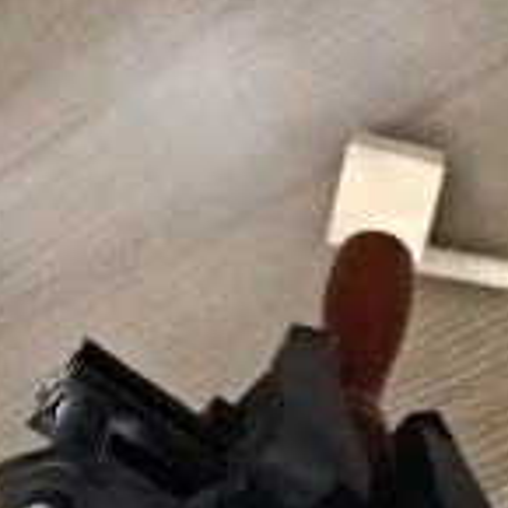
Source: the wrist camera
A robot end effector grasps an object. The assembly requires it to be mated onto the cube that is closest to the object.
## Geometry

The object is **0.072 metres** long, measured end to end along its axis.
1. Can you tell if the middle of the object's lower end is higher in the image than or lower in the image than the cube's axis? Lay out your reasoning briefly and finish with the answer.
Leading end at (375, 262), cube at (384, 206)
Gap along the axis ≈ 75.5 mm
Pushed straight on, it lands at (388, 191)
Its miss has a component of 14.4 px up in the image
Scale that way ≈ 3.39 px/mm
Offset = 14.4 / 3.39 = 4.2 mm
So: higher
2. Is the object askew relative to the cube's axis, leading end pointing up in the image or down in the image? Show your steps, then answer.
Leading end at (375, 262)
50 mm back along its center line: (350, 404)
If it were straight, that would be at (360, 339)
The difference has a component of 68.7 px down in the image
At about 5.24 px/mm, that's 68.7 / 5.24 = 13.1 mm
Its tail end leans asin(13.1 / 50) = 15° that way, so its leading end points up in the image
So: up
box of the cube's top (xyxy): [325, 144, 445, 265]
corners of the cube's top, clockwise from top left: (347, 144), (445, 167), (420, 265), (325, 243)
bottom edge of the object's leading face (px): (375, 295)
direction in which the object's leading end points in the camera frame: [0.10, -0.56, 0.82]
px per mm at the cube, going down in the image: 3.4
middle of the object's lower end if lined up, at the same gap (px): (370, 280)
